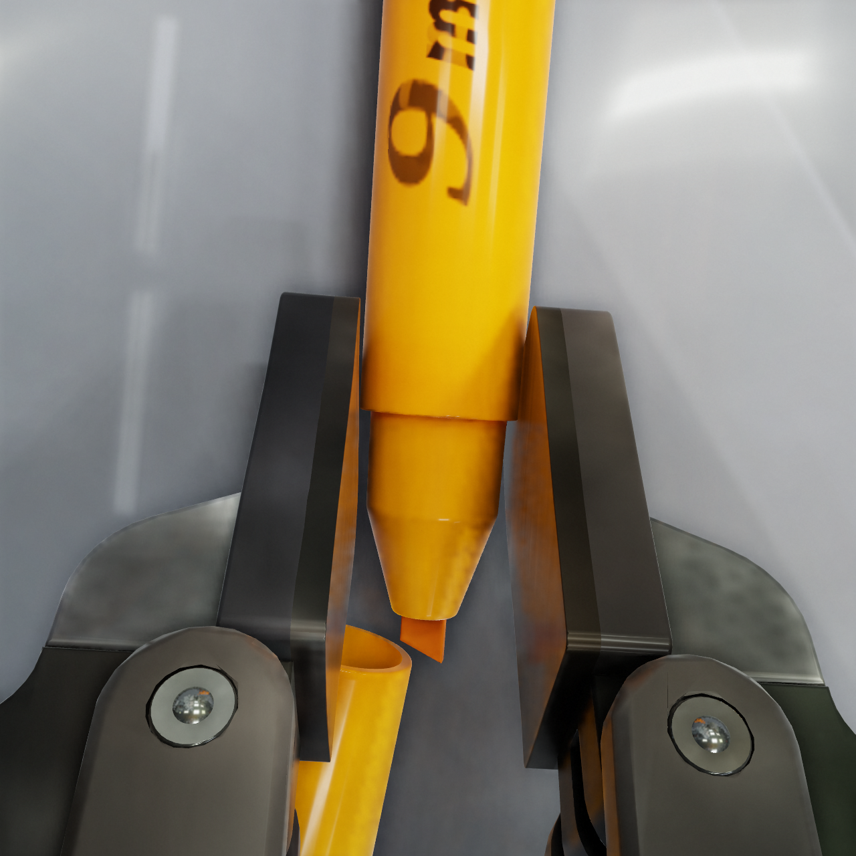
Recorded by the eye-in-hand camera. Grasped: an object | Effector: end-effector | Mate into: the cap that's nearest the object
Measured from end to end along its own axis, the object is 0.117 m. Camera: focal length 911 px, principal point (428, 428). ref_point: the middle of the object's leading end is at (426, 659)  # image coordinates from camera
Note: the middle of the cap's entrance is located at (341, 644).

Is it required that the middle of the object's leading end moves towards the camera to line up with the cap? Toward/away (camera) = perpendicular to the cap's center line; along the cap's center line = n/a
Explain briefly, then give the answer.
Leading end at (426, 659), cap at (341, 644)
Gap along the axis ≈ 1.5 mm
Pushed straight in, it lands at (423, 672)
Its miss has a component of 7.0 px towards the camera
Scale that way ≈ 2.87 px/mm
Offset = 7.0 / 2.87 = 2.4 mm
Answer: No
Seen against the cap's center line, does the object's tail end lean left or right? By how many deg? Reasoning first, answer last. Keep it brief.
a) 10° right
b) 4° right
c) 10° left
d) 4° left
Leading end at (426, 659)
50 mm back along its center line: (460, 184)
If it were straight, that would be at (546, 198)
The difference has a component of 85.9 px left
At about 9.66 px/mm, that's 85.9 / 9.66 = 8.9 mm
Its tail end leans asin(8.9 / 50) = 10° that way, so its leading end points right
Answer: c
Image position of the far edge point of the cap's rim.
(348, 627)
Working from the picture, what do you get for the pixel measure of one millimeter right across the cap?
9.2
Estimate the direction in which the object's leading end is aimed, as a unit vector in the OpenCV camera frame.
[-0.07, 1.00, 0.05]
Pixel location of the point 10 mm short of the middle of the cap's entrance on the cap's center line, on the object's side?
(364, 556)
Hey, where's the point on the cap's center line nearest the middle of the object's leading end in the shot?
(344, 631)
